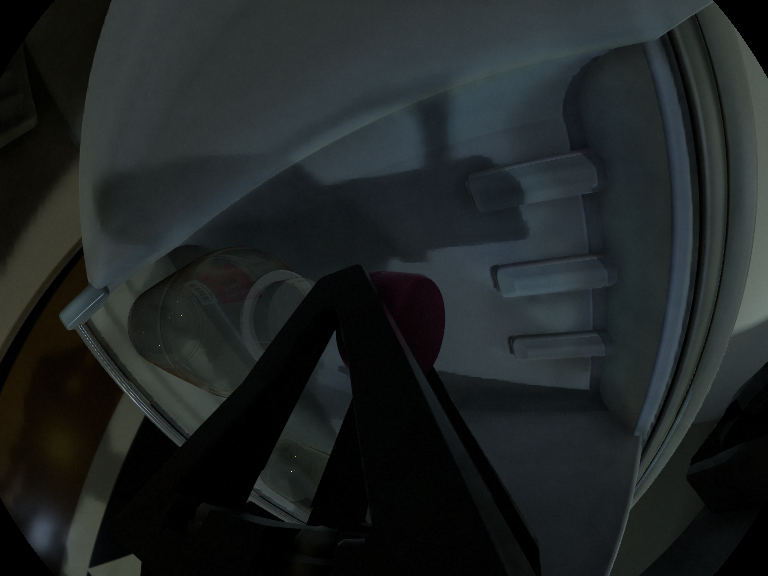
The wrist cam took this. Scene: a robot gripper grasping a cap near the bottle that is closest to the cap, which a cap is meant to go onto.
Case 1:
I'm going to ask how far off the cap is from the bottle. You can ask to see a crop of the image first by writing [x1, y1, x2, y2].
[210, 170, 460, 420]
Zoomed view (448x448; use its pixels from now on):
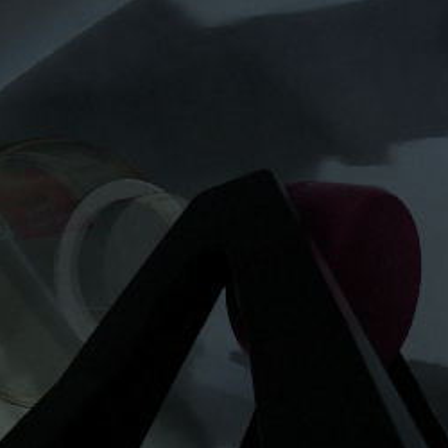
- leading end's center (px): (292, 275)
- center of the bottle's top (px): (169, 268)
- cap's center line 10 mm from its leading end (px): (343, 285)
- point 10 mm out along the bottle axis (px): (211, 266)
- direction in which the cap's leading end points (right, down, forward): [-0.79, -0.08, 0.61]
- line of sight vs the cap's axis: 52°
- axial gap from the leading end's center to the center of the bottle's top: 15.3 mm
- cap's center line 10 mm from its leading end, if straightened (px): (345, 273)
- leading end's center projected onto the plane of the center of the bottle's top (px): (225, 277)
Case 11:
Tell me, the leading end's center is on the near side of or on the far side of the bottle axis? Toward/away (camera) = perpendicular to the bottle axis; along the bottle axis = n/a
far side
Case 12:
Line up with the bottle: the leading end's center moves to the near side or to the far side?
near side
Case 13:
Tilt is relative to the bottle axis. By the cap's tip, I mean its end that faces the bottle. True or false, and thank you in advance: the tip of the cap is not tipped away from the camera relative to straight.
False
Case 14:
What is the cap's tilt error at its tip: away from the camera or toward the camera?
The tip is off by 2° away from the camera.
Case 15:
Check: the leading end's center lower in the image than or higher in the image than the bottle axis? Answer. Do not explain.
lower
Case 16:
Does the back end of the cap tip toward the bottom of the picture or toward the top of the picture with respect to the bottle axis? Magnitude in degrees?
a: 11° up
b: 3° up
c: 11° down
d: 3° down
c
